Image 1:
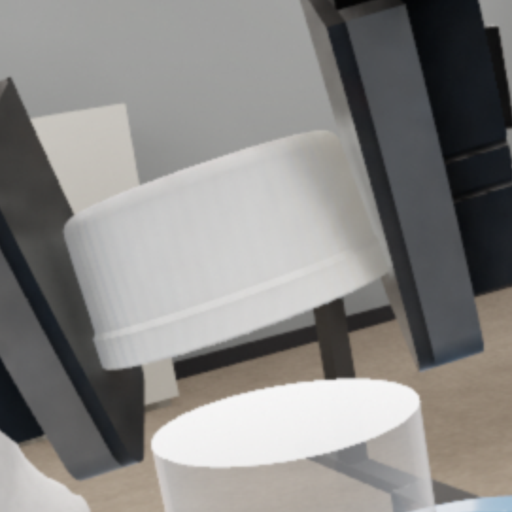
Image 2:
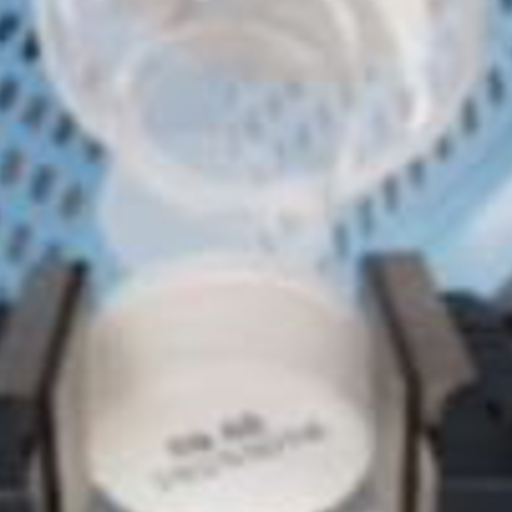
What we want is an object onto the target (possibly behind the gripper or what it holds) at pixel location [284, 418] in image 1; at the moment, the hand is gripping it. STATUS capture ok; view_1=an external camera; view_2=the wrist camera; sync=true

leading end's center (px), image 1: (246, 316)
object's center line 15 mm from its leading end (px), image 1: (197, 174)
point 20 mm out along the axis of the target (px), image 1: (246, 201)
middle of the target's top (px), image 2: (211, 224)
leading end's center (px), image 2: (226, 349)
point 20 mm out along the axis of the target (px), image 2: (182, 361)
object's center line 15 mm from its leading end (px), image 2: (230, 463)
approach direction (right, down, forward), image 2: [0.15, -0.53, 0.83]
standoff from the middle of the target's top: 8.2 mm
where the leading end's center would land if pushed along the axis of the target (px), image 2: (236, 296)
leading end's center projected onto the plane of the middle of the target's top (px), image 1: (260, 394)
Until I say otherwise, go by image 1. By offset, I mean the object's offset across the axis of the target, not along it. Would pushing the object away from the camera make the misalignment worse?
Yes
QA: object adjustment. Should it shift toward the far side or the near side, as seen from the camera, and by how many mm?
Near side, 10.4 mm
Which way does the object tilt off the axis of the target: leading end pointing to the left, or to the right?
right
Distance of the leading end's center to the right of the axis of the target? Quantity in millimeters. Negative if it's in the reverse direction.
-1.9
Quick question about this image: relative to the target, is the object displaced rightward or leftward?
It's displaced leftward.
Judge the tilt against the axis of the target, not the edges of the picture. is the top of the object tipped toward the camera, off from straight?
no
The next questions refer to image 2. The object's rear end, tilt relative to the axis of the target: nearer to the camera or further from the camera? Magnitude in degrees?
further, 2 degrees
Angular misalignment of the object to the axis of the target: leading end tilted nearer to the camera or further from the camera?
nearer
